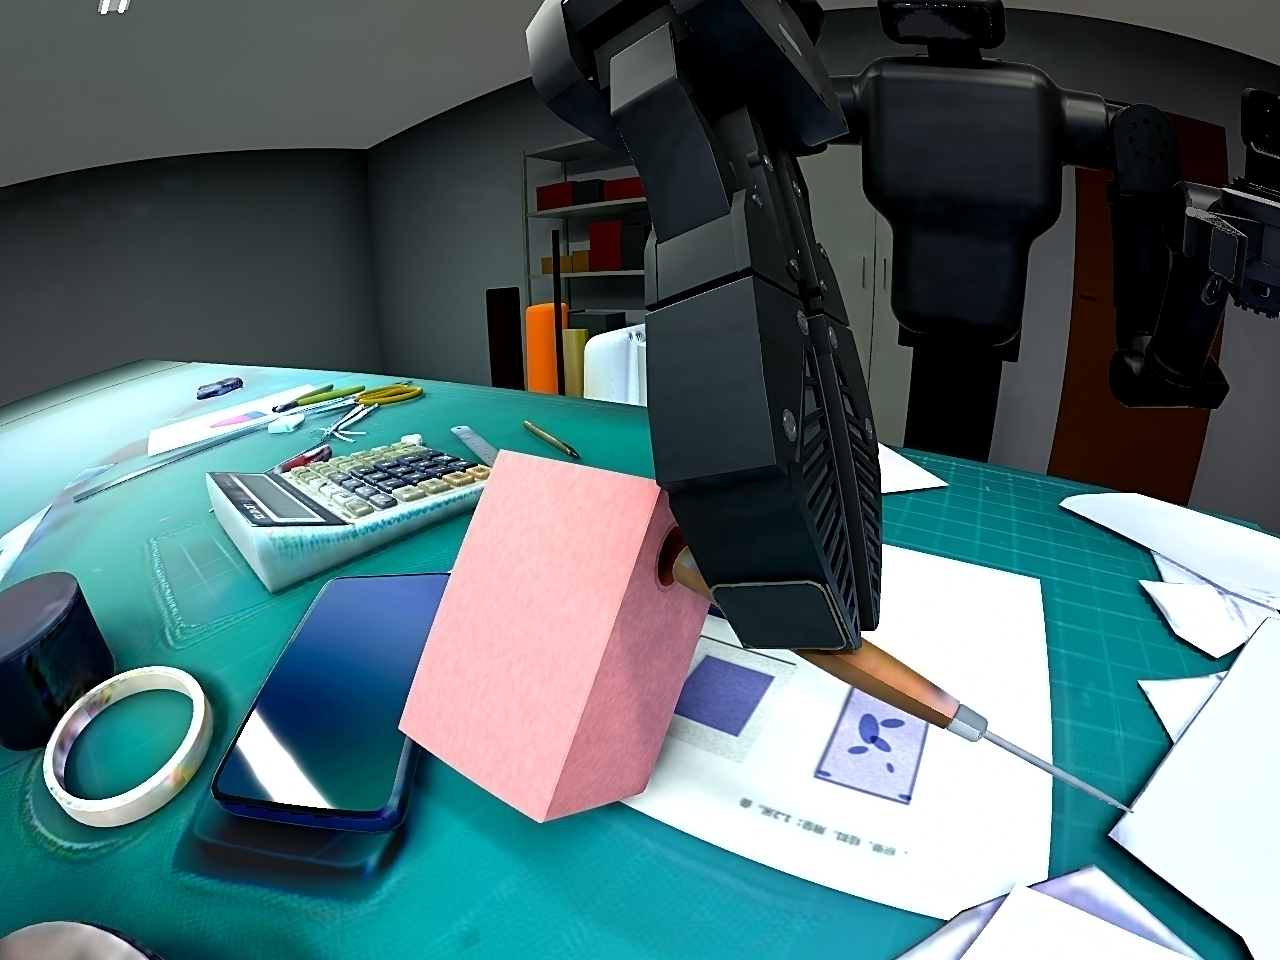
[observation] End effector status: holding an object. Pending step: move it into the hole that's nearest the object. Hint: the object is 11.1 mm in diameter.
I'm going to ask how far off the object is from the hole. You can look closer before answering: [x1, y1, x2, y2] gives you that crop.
[620, 500, 760, 640]
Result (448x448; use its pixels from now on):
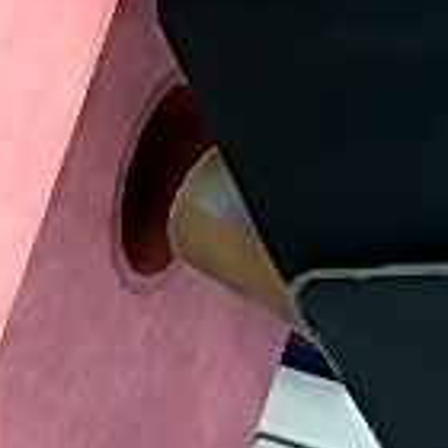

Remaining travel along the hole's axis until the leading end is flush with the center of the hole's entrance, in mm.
3.4 mm

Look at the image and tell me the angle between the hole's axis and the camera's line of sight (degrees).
66°

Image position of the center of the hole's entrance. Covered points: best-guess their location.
[170, 179]

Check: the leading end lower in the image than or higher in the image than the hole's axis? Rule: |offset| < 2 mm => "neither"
neither

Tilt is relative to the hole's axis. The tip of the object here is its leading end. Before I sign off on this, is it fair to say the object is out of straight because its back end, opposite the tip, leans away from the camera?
No

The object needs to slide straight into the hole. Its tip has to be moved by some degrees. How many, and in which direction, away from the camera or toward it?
3 degrees, toward the camera.

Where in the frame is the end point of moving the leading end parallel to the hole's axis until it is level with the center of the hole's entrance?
[166, 183]

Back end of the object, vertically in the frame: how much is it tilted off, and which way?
15°, down

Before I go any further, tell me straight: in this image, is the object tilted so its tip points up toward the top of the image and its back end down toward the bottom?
Yes

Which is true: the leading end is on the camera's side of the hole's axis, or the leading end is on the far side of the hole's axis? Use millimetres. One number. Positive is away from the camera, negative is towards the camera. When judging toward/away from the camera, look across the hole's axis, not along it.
-0.6

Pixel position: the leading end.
[202, 193]
